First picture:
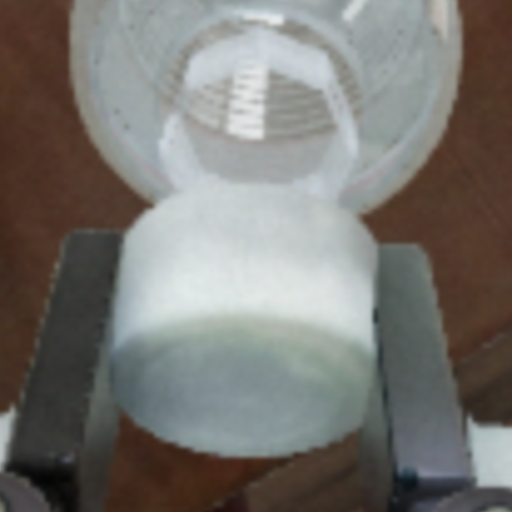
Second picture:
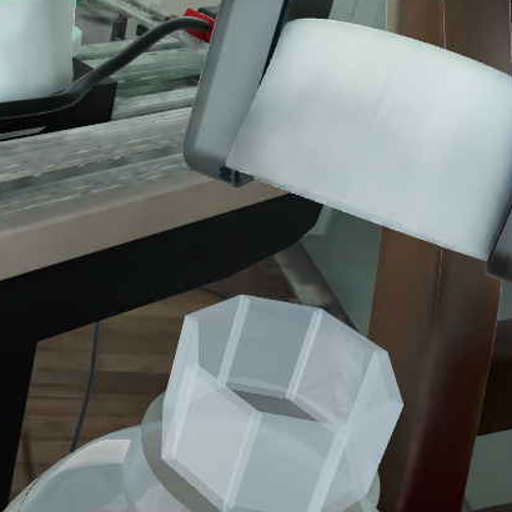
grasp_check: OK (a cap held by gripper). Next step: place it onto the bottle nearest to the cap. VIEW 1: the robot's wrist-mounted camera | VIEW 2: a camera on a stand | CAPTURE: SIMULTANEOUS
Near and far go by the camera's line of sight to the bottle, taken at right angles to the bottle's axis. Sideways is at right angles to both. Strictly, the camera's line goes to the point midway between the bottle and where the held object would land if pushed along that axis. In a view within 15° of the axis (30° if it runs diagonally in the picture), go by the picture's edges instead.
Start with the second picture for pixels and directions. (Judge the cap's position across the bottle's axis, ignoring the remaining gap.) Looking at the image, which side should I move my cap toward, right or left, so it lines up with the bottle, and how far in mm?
Left, 1 mm

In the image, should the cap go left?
Yes

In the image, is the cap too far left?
No

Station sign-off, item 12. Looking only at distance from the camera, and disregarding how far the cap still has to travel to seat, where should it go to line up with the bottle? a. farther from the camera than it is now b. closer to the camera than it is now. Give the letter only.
b

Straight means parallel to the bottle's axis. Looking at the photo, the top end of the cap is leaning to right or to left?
right

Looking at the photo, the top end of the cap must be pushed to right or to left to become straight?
left

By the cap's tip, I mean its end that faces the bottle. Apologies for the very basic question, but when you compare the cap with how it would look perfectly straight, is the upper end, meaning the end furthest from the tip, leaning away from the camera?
Yes

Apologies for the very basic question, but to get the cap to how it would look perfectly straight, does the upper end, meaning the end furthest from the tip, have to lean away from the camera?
No
